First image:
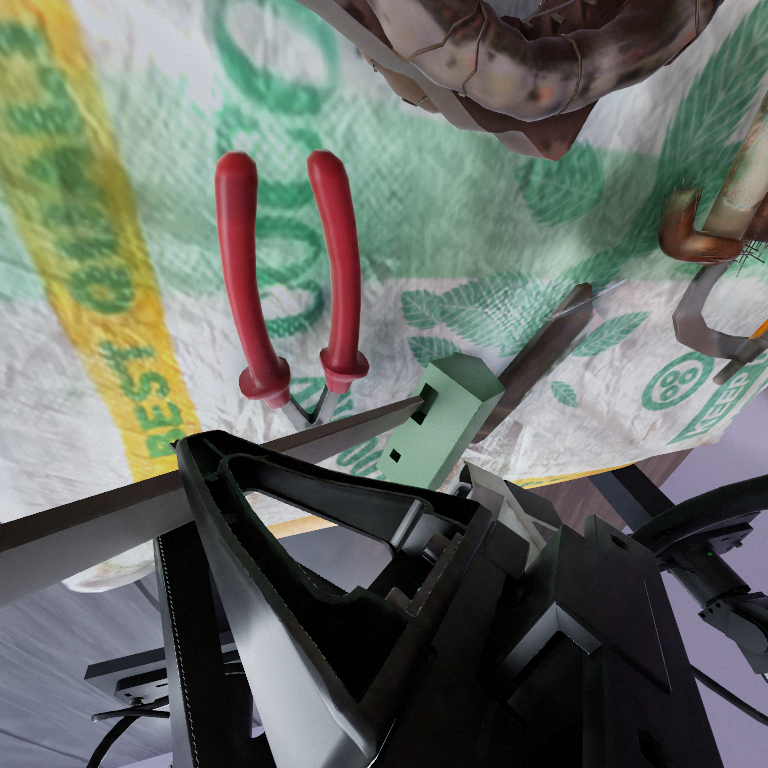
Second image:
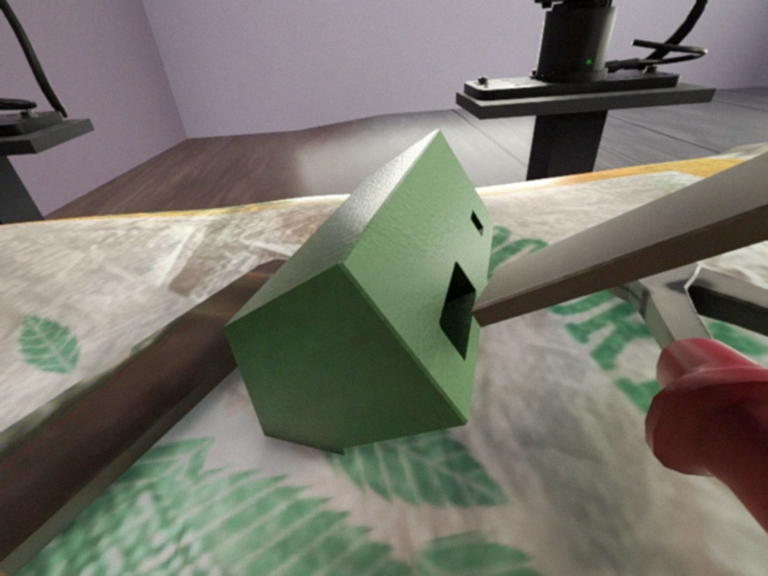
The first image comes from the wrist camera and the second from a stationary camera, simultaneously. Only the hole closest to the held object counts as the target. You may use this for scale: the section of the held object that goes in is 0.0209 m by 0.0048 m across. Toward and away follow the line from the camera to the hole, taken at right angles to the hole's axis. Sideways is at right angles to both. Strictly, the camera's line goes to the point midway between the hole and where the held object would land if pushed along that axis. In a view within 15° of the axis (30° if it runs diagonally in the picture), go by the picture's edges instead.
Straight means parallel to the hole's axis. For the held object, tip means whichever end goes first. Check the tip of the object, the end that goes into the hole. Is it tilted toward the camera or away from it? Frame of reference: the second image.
Away from it
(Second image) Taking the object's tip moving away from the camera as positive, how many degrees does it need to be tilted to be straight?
-11°
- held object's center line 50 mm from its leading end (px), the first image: (369, 426)
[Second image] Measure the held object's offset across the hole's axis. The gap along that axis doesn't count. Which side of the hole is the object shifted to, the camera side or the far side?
The far side, 5.7 mm.
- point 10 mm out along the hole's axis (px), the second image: (499, 290)
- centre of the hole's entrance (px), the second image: (460, 305)
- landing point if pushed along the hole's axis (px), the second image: (468, 303)
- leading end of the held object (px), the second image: (487, 295)
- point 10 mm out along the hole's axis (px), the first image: (414, 408)
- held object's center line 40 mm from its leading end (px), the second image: (687, 221)
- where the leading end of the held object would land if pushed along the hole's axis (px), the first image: (416, 407)
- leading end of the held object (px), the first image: (411, 409)
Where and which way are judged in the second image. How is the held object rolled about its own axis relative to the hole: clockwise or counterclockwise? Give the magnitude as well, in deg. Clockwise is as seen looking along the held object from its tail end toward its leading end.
clockwise, 9°
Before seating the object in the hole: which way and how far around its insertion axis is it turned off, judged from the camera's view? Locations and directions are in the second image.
clockwise 9°
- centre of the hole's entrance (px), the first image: (423, 404)
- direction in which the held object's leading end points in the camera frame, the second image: [-0.65, 0.33, 0.69]
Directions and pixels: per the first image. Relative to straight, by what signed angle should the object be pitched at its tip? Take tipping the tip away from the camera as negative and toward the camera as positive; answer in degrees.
+11°
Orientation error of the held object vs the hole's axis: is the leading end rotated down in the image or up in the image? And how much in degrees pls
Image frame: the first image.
down, 1°
